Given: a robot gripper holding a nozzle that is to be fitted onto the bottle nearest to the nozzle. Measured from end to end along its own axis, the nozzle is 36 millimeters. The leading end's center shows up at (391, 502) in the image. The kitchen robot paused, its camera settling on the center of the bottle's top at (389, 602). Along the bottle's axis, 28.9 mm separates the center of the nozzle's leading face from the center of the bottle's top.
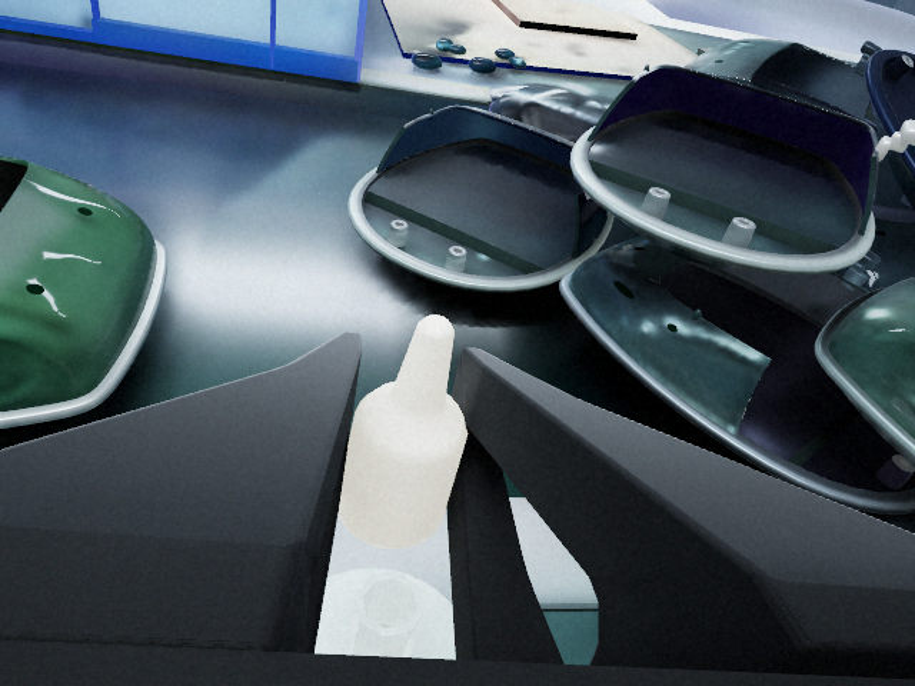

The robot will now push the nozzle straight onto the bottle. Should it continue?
No. Move the nozzle 3 mm right. Then slide it straight on.
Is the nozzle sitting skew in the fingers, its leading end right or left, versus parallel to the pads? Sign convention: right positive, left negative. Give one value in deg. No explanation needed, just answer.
1
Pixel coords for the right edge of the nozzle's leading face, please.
(444, 514)
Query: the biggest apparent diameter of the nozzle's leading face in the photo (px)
108
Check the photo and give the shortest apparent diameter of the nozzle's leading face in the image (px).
87
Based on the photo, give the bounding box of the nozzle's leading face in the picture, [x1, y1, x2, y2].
[336, 461, 444, 549]
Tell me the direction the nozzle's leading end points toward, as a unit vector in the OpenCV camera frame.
[-0.19, 0.78, 0.59]
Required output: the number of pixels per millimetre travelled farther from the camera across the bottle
5.1
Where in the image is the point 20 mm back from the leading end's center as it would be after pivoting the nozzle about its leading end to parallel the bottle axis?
(409, 414)
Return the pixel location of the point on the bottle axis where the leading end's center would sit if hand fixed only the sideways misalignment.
(412, 507)
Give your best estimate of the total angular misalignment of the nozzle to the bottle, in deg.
2
